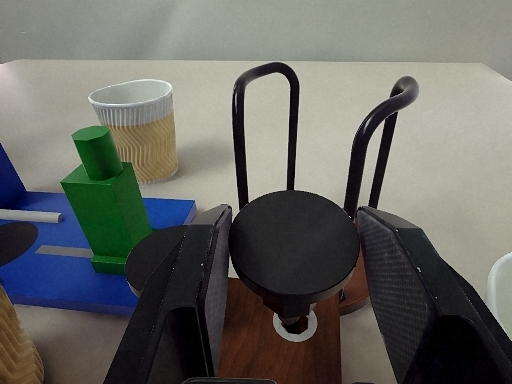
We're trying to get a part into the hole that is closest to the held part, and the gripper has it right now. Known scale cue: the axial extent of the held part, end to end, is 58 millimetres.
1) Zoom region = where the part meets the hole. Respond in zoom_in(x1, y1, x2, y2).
zoom_in(240, 250, 370, 380)
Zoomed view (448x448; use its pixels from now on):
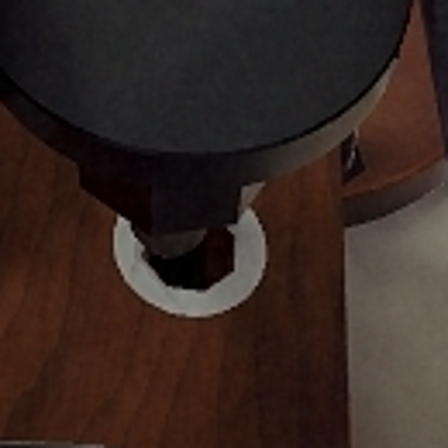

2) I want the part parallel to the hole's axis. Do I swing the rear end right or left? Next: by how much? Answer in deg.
left, 1°

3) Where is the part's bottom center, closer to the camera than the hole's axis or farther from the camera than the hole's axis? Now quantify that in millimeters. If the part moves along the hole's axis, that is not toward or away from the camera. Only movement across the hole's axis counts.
closer, 3 mm

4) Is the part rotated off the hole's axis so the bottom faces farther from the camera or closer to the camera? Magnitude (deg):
farther, 10°

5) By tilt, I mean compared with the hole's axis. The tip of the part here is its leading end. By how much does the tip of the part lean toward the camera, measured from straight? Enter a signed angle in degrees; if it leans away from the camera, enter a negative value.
-10°

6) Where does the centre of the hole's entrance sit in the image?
(189, 243)

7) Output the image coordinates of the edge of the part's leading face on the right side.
(200, 232)

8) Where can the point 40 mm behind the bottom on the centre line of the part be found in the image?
(176, 57)

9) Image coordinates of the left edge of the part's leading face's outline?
(135, 226)

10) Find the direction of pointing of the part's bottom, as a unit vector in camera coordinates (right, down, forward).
[0.05, 0.71, 0.70]

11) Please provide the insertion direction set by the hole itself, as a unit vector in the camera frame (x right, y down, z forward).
[0.04, 0.82, 0.57]

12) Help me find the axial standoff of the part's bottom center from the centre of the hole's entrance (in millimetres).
7 mm

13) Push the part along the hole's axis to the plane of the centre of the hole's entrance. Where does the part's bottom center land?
(166, 260)
